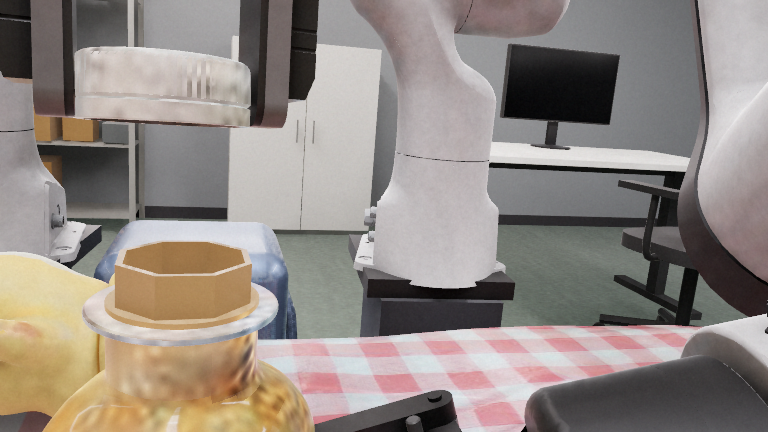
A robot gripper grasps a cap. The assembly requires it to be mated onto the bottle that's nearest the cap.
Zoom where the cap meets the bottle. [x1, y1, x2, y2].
[20, 40, 320, 340]
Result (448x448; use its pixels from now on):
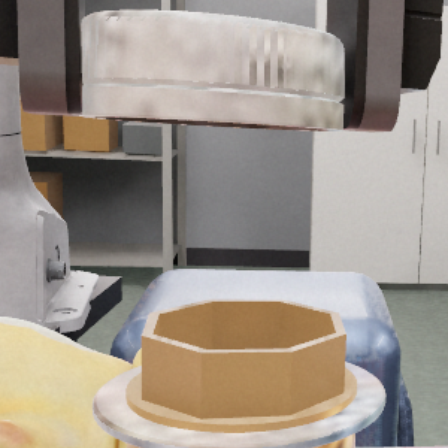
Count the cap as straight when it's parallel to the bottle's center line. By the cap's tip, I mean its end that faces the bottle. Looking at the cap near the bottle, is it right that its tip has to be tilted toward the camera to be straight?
No
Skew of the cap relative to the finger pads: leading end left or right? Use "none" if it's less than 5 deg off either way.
none
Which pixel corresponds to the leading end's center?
(216, 124)
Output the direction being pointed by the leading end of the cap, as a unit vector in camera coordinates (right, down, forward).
[-0.05, 0.99, 0.11]
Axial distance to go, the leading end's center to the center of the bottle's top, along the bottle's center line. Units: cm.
2.93 cm
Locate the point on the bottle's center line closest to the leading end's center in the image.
(249, 126)
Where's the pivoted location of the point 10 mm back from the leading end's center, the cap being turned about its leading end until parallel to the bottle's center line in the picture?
(217, 53)
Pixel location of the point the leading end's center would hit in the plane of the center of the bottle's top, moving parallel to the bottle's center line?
(215, 320)
